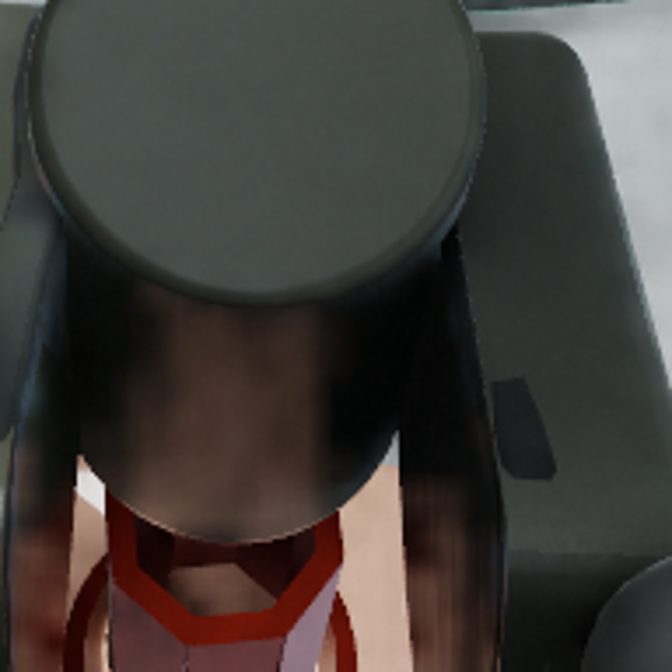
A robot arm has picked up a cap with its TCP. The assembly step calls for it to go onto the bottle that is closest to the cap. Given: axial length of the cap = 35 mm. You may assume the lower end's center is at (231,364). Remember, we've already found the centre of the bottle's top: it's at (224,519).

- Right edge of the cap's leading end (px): (406,384)
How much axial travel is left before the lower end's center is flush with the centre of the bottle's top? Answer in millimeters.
Unclear from nearly end-on: about 9 to 23 mm. A side view would help.
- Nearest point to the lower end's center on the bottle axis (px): (230,453)
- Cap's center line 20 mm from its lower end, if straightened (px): (245,210)
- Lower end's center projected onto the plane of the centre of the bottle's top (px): (224,436)
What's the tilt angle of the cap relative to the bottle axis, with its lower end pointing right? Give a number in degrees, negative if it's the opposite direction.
0
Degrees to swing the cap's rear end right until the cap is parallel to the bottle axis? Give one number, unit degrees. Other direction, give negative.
0
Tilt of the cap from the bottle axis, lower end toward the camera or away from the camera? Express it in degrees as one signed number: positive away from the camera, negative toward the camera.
1
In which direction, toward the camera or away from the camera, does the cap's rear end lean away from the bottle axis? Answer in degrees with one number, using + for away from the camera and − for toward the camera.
-1
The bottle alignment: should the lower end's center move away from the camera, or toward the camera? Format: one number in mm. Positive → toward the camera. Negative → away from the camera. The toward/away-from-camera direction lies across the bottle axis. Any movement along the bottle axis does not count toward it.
4.2
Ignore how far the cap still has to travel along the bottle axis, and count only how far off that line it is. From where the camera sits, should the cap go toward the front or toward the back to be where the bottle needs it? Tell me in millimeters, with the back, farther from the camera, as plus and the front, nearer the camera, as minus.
-4.2 mm
